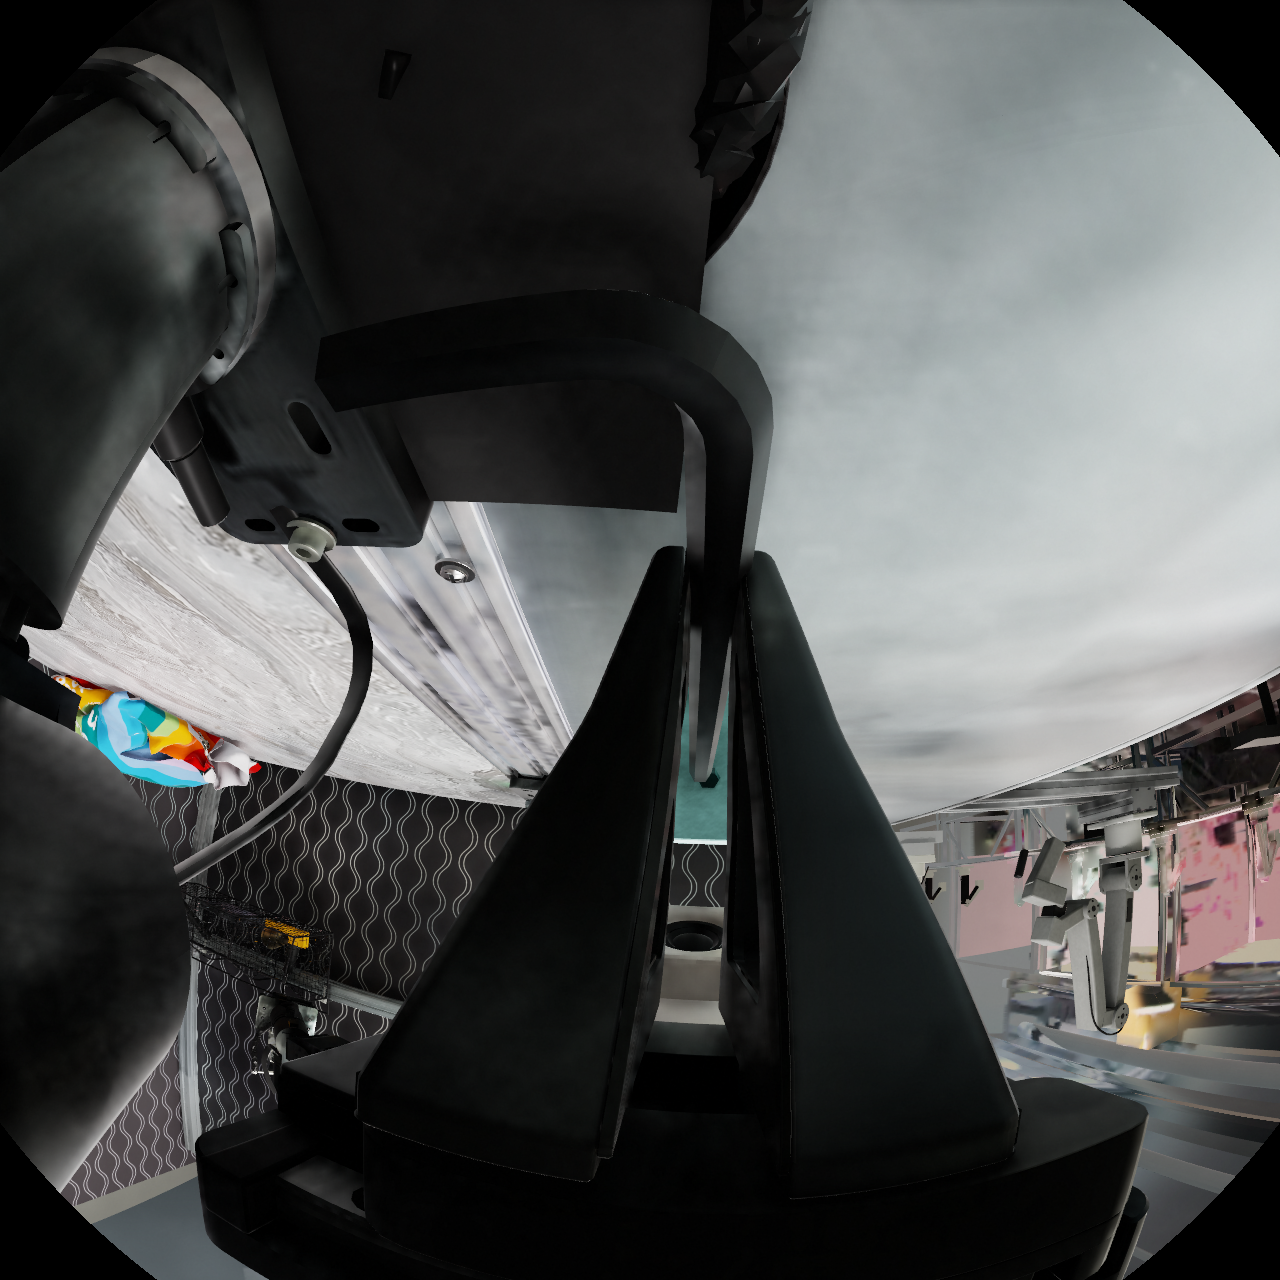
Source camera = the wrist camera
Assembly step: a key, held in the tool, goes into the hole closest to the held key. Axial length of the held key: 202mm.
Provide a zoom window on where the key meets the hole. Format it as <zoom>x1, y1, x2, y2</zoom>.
<zoom>650, 720, 750, 820</zoom>
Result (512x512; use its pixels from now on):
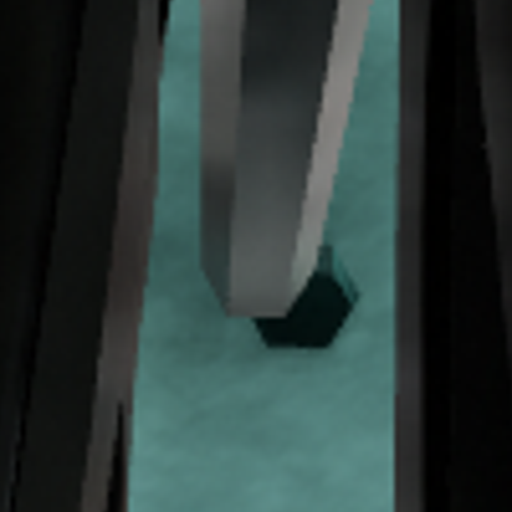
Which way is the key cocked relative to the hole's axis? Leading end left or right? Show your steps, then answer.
Leading end at (257, 269)
50 mm back along its center line: (270, 127)
If it were straight, that would be at (224, 117)
The difference has a component of 45.6 px right
At about 15.84 px/mm, that's 45.6 / 15.84 = 2.9 mm
Its back end leans asin(2.9 / 50) = 3° that way, so its leading end points left
So: Left
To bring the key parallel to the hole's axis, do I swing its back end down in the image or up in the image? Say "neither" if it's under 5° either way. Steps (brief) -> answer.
Leading end at (257, 269)
50 mm back along its center line: (270, 127)
If it were straight, that would be at (224, 117)
The difference has a component of 11.6 px down in the image
At about 15.3 px/mm, that's 11.6 / 15.3 = 0.8 mm
Its back end leans asin(0.8 / 50) = 1° that way, so its leading end points up in the image
So: neither
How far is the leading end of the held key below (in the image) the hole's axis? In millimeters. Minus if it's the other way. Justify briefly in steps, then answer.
Leading end at (257, 269), hole at (299, 294)
Gap along the axis ≈ 1.4 mm
Pushed straight in, it lands at (258, 272)
Its miss has a component of 24.5 px up in the image
Scale that way ≈ 12.13 px/mm
Offset = 24.5 / 12.13 = 2.0 mm
So: -2.0
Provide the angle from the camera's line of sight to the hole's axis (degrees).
11°
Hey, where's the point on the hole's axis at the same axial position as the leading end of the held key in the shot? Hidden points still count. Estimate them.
(299, 291)
